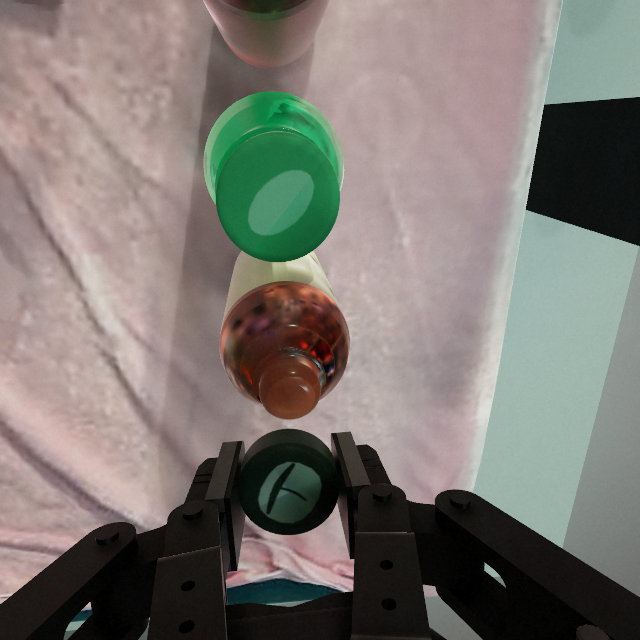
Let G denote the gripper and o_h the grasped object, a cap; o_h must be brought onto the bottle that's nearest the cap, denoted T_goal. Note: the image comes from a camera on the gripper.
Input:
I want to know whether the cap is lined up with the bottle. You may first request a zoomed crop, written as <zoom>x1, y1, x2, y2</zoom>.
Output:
<zoom>130, 330, 350, 550</zoom>
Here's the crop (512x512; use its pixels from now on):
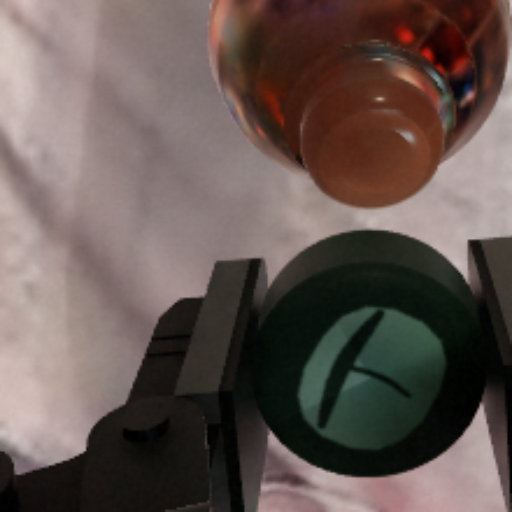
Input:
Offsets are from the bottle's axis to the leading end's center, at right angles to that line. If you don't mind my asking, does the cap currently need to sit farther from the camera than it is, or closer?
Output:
closer
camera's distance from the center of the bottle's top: 18.9 cm
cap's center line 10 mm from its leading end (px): (372, 359)
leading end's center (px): (371, 324)
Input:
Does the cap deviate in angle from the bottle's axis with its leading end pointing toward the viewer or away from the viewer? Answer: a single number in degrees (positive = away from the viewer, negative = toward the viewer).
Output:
+16
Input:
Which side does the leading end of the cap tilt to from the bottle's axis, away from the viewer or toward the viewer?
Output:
away
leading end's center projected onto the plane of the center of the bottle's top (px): (360, 168)
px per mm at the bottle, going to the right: 5.7
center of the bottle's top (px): (374, 161)
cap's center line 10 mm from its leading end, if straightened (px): (374, 376)
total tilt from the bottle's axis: 16°
